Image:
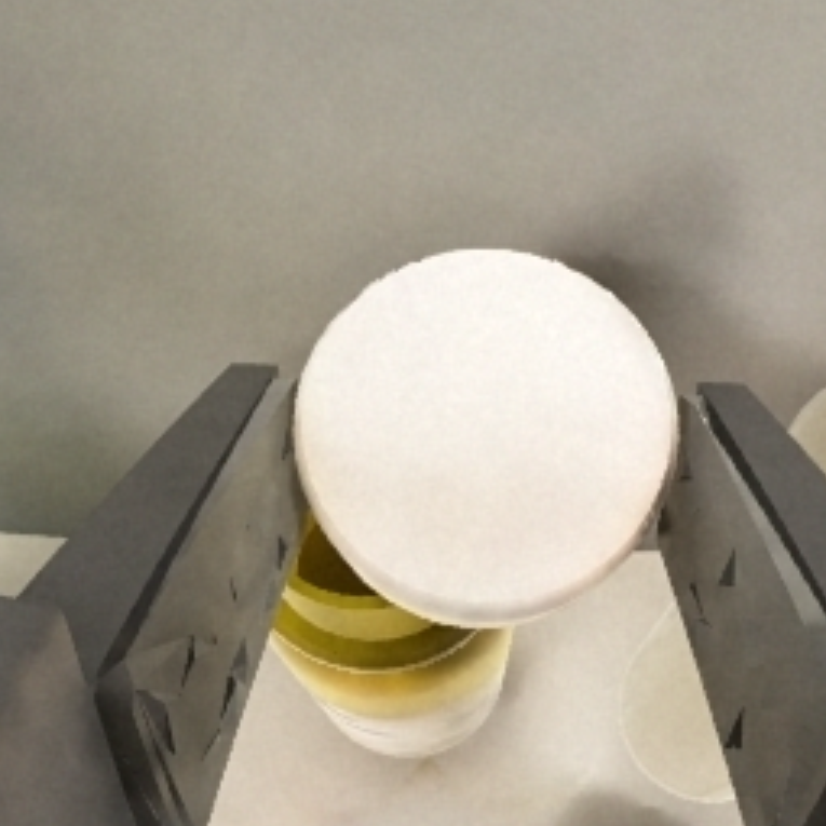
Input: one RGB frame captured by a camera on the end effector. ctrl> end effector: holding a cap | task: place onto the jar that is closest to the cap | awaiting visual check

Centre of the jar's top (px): (366, 489)
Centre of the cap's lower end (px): (483, 460)
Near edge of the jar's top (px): (373, 610)
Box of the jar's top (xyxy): [243, 385, 492, 608]
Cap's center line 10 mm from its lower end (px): (486, 428)
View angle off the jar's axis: 28 degrees
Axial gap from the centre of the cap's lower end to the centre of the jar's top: 7 mm
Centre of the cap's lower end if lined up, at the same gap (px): (358, 454)
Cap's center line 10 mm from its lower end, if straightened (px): (486, 402)
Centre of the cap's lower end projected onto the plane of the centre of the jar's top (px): (482, 495)
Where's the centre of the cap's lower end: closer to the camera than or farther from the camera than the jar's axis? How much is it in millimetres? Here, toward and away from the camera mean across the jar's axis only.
Closer, 2 mm
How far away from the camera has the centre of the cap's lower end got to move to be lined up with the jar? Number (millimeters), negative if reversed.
2
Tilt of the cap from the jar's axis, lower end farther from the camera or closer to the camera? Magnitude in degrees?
Farther, 14 degrees
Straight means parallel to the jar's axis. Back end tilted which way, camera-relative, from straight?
Toward the camera.
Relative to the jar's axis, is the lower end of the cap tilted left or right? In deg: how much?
Right, 2 degrees
